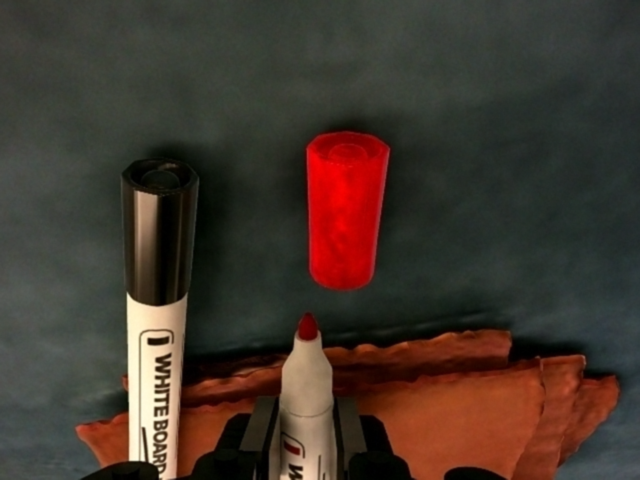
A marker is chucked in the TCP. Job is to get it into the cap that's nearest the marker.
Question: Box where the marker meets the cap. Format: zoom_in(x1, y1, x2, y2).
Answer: zoom_in(220, 200, 420, 400)
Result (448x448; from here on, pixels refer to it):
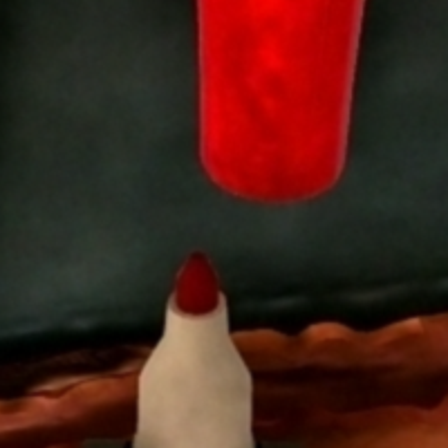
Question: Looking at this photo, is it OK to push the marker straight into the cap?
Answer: No. Tilt the marker's tail end 7 degrees away from the viewer, pivoting on its leading end. Move the marker 7.5 mm to the right and 2.9 mm away from the viewer. Then push it straight in.
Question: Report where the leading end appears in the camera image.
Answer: (198, 255)
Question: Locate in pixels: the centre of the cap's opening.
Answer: (272, 158)
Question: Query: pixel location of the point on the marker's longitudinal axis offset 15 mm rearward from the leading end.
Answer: (195, 367)
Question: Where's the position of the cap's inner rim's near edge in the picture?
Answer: (273, 197)
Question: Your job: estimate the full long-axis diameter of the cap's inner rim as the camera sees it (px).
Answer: 126 px
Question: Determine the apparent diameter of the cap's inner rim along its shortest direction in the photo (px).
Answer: 74 px
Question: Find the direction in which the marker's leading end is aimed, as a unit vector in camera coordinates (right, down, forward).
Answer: [0.03, -0.90, -0.44]
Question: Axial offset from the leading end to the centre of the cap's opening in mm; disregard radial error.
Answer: 11.0 mm
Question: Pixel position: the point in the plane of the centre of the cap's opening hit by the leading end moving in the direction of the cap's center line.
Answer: (199, 173)
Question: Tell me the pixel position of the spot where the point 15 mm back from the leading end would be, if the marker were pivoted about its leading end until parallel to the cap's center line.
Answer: (196, 356)
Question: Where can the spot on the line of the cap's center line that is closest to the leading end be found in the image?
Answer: (268, 240)
